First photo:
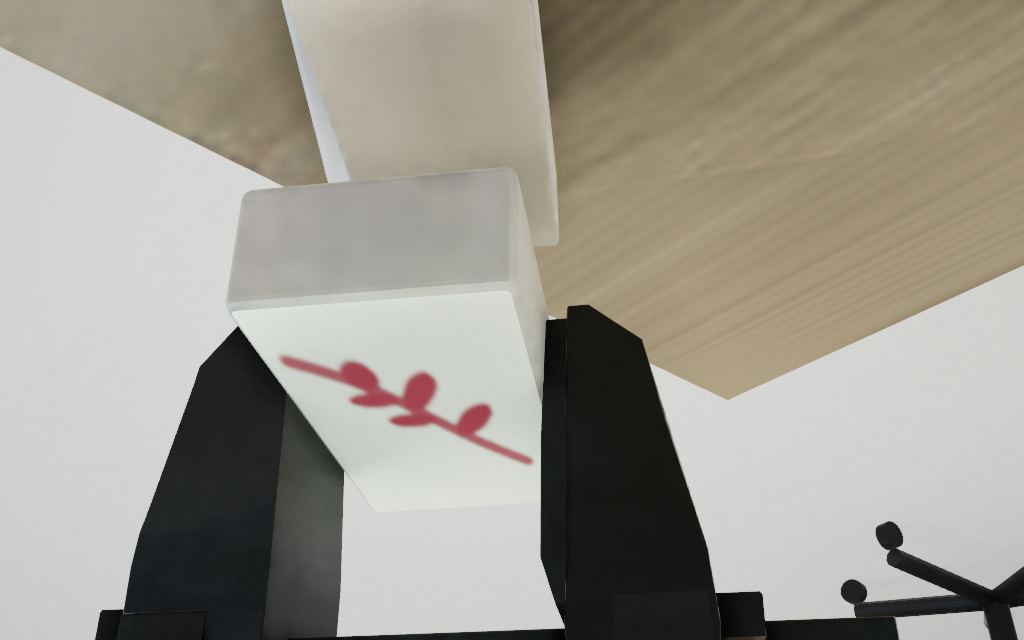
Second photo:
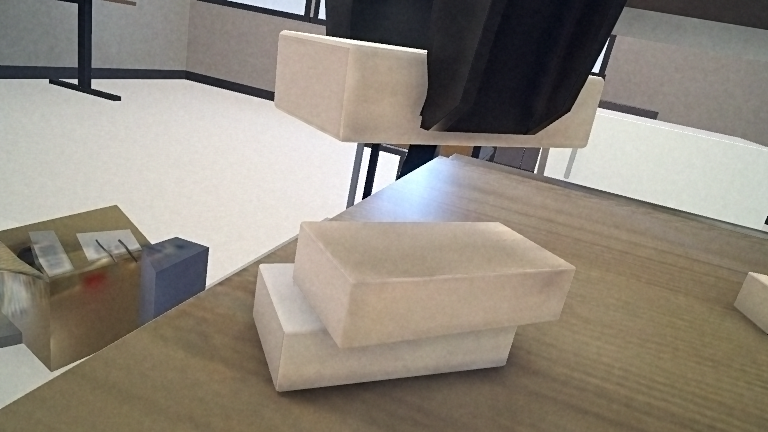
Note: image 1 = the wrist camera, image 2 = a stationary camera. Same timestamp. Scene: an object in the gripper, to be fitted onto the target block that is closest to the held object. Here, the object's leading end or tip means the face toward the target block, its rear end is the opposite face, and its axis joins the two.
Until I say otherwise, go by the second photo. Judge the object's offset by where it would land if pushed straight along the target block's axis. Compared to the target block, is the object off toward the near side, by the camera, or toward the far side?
Toward the near side, 4 mm.
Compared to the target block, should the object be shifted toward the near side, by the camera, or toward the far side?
Toward the far side, 4 mm.
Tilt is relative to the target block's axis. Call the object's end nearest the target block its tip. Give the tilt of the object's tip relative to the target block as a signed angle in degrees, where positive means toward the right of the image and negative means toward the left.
+3°
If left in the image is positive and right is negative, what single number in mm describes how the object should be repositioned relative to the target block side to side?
-7 mm
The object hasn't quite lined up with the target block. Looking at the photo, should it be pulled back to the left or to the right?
It should be pulled back to the right.
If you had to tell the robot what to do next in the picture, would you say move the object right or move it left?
I'd say move it right.
